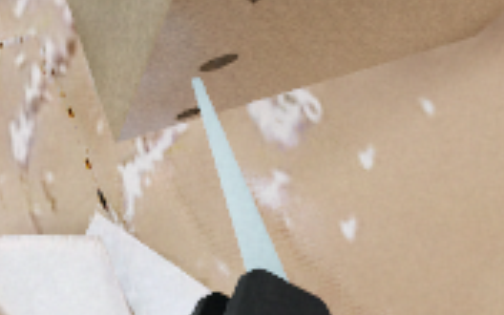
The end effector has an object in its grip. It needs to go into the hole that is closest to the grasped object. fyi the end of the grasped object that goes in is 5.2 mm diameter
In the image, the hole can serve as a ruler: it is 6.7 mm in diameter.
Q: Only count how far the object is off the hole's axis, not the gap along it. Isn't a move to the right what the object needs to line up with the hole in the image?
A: Yes
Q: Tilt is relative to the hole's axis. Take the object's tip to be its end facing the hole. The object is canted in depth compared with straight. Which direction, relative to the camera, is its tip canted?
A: Away from the camera
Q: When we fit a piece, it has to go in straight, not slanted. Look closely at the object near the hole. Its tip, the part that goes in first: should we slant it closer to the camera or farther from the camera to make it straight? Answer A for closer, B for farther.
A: A
